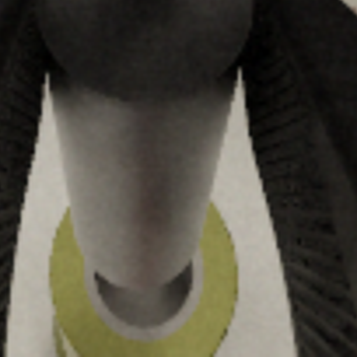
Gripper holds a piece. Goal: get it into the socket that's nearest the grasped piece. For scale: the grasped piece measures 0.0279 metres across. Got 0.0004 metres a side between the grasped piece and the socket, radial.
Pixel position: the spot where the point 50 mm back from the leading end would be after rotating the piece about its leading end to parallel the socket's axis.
(143, 129)

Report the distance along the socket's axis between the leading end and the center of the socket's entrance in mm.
Hard to tell when looking along the axis: about 59 to 88 mm. A look from the side would settle it.

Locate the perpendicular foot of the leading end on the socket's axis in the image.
(152, 179)

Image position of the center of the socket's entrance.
(143, 267)

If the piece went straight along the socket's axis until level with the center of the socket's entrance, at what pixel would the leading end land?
(131, 294)

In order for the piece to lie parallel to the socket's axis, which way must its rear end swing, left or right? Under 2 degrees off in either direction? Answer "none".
none

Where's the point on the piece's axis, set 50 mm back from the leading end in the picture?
(139, 128)

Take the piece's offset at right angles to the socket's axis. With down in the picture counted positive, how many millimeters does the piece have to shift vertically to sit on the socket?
-6.6 mm

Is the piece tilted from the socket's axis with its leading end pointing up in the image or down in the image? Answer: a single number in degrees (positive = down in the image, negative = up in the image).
0

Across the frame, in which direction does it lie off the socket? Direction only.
left

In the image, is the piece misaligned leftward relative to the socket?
Yes

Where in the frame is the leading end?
(137, 213)
